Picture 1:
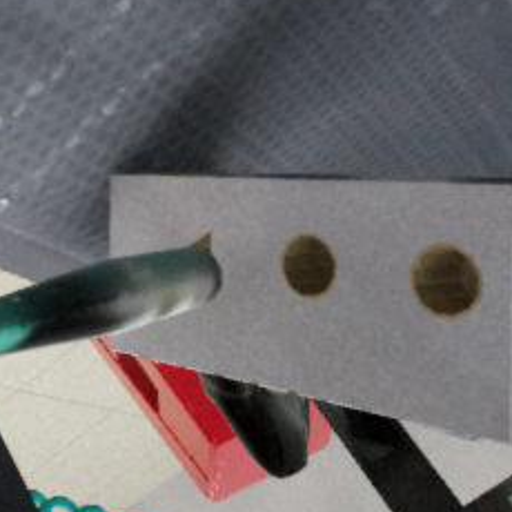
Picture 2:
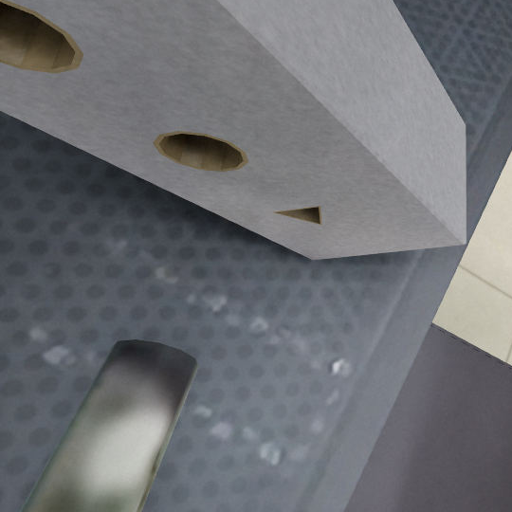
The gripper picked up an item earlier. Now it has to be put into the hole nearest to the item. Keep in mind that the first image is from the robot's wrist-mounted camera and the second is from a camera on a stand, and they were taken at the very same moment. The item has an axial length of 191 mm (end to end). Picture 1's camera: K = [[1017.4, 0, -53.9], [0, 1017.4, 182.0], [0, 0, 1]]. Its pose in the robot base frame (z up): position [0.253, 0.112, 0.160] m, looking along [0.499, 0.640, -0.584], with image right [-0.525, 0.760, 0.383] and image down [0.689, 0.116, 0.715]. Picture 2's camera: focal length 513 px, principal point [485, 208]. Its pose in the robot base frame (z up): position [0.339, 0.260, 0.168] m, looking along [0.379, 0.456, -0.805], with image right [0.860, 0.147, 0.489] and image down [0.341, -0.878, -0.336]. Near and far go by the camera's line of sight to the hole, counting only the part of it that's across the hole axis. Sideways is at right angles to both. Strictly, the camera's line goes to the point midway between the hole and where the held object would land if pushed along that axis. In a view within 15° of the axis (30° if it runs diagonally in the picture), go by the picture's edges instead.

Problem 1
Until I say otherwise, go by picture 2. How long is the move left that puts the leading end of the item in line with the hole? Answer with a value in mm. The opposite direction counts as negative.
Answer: 0
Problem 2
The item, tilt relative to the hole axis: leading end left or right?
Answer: Right
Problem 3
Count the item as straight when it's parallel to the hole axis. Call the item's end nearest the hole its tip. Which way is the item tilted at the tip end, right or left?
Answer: Right
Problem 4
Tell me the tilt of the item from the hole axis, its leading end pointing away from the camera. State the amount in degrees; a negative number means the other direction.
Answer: 13.3
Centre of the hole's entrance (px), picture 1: [308, 266]
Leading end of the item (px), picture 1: [194, 276]
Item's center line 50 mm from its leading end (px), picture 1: [40, 312]
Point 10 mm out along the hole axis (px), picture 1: [274, 269]
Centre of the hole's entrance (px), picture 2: [202, 152]
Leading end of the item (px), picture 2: [156, 356]
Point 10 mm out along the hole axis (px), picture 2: [190, 209]
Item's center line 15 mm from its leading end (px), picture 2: [98, 475]
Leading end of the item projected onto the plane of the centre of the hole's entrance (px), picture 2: [200, 152]
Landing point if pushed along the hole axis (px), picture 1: [309, 265]
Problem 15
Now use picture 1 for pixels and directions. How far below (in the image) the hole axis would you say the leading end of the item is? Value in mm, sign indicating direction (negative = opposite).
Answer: 0
